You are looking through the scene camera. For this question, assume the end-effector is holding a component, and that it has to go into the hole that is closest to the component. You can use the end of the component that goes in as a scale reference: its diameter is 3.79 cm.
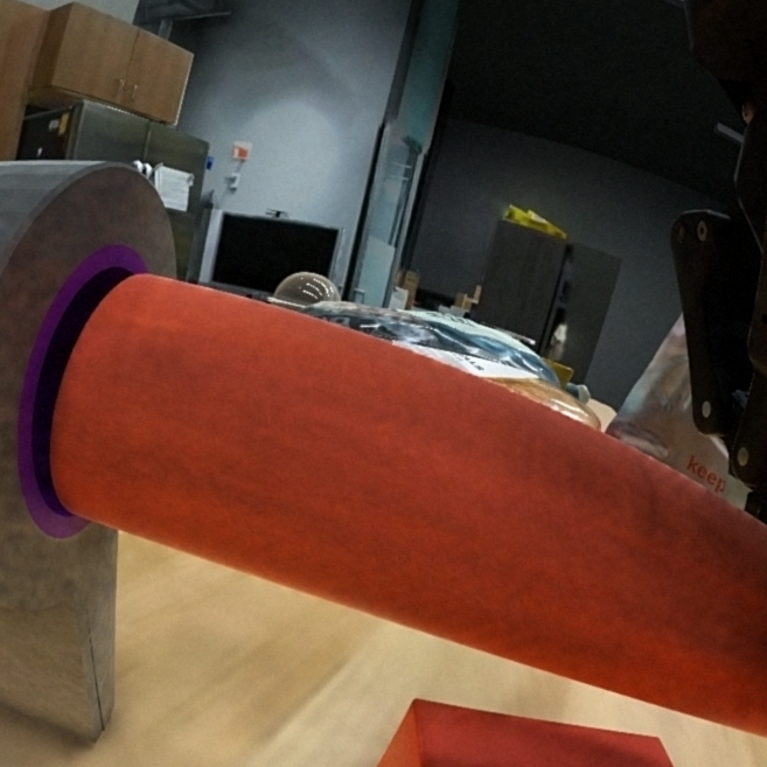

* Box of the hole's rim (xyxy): [32, 266, 148, 516]
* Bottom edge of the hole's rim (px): [75, 517]
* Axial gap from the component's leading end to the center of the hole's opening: 2 mm
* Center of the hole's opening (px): [100, 393]
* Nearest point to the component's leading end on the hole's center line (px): [113, 396]
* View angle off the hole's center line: 67°
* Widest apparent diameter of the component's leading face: 251 px
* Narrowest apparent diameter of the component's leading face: 94 px
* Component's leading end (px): [114, 395]
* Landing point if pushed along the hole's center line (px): [100, 392]
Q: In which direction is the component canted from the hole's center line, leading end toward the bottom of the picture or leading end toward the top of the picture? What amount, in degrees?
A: 4° up
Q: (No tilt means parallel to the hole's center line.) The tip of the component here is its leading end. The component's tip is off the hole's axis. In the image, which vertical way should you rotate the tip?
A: Down
